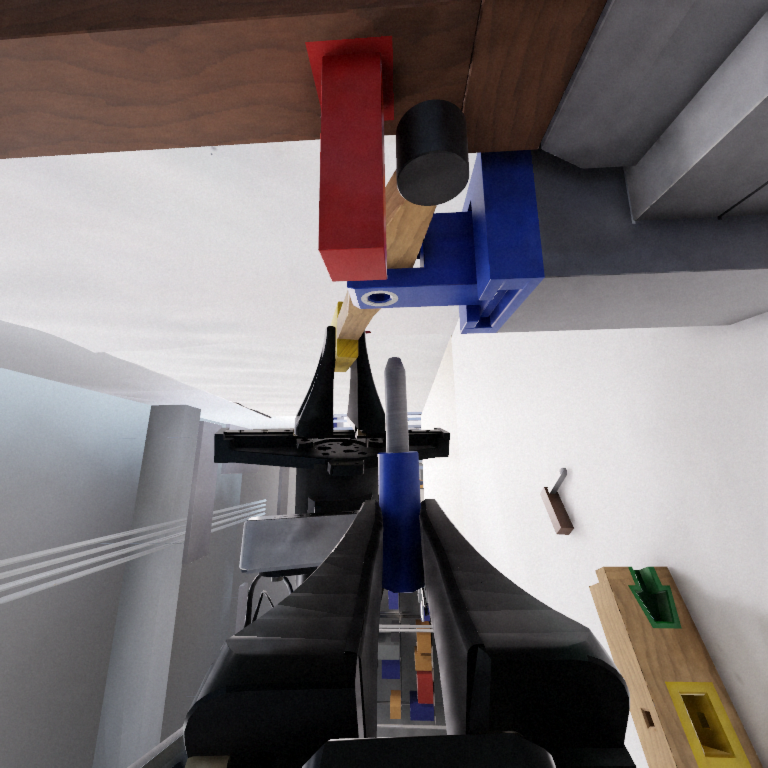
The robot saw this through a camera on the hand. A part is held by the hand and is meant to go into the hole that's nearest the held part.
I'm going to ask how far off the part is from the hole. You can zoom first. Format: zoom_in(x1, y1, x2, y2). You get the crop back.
zoom_in(300, 260, 510, 470)
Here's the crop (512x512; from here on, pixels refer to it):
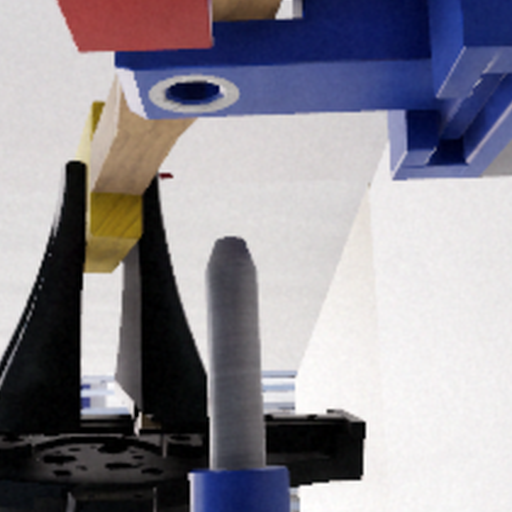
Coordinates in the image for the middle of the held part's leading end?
(229, 239)
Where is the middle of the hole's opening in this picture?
(194, 94)
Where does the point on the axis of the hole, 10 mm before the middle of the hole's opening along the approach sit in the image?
(195, 152)
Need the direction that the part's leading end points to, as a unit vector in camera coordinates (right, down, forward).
[-0.03, -0.98, 0.17]
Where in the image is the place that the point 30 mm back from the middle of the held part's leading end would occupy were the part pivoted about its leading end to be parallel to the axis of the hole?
(237, 439)
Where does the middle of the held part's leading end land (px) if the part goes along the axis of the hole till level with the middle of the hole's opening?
(223, 76)
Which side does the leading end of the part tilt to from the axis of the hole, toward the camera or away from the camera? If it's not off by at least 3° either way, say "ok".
ok
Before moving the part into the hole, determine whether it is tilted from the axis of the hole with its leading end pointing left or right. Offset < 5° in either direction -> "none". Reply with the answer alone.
none
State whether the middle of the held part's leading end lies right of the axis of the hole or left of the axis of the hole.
Right
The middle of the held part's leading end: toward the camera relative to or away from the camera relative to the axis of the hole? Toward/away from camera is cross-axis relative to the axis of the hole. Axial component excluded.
Toward
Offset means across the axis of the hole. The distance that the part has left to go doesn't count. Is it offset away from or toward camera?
Toward
